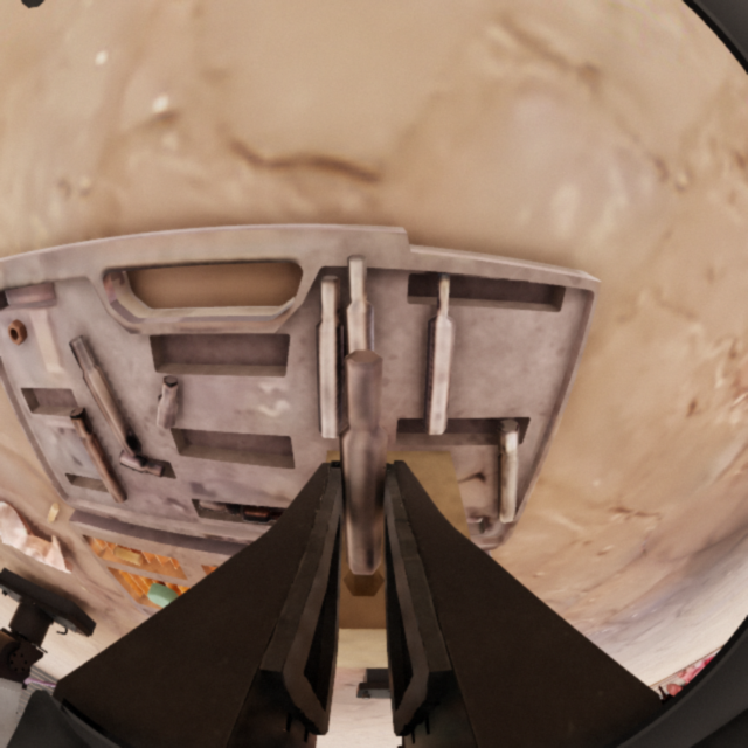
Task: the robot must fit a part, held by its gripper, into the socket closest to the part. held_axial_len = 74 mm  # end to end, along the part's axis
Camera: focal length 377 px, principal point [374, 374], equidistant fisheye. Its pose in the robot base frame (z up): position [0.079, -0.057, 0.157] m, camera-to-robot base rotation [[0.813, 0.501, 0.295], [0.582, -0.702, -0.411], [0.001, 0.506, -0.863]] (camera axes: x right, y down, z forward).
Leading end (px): [363, 563]
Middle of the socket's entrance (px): [363, 580]
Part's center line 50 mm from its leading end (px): [363, 447]
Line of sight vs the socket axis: 28.3°
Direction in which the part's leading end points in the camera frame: [-0.02, 0.88, 0.48]
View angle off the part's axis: 32.6°
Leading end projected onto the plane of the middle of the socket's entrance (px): [363, 588]
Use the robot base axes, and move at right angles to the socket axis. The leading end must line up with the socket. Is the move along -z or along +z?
-z
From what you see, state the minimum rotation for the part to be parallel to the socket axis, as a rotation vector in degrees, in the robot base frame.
[1, 1, 0]
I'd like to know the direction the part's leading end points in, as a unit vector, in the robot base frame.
[0.57, -0.82, 0.03]
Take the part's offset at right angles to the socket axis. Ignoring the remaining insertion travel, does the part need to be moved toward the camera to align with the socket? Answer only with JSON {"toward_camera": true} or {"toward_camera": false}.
{"toward_camera": false}
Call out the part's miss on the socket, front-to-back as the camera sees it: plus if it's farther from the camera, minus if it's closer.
-3.4 mm
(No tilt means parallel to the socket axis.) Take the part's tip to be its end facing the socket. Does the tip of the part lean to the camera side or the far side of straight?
It leans to the camera side, by 1.7°.
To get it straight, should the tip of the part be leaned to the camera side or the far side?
Lean it 1.7° to the far side.
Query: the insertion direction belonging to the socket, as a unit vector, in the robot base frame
[0.56, -0.83, 0.00]
